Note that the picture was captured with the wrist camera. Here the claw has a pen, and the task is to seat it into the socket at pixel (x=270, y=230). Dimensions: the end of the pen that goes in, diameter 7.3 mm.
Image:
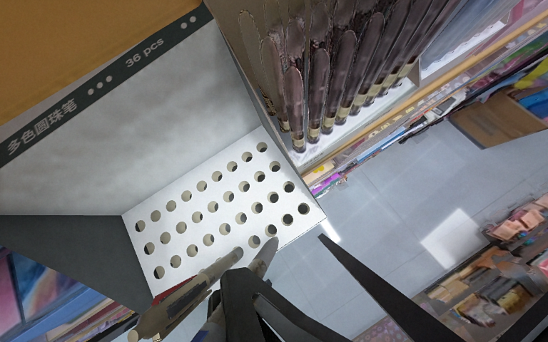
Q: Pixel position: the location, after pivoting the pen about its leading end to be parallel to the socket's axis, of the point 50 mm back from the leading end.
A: (269, 249)
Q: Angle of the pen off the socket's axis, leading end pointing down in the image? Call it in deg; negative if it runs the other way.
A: -12
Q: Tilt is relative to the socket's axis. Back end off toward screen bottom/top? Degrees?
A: Toward screen bottom, 12°
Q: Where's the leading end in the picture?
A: (276, 237)
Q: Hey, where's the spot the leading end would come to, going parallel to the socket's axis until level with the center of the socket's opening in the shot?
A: (277, 236)
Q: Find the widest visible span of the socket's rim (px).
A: 13 px
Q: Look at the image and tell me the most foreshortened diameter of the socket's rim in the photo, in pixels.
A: 12 px
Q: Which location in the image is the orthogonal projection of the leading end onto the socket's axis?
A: (269, 232)
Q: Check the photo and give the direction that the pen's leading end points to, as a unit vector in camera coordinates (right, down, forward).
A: [0.24, 0.00, 0.97]
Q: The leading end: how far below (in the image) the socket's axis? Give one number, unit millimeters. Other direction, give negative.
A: 4.7
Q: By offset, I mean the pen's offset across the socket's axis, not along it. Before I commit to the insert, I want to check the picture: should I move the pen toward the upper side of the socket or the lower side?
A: Move it toward the upper side in the picture.
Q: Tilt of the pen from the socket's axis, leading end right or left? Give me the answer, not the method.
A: right
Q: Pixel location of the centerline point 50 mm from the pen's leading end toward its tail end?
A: (258, 267)
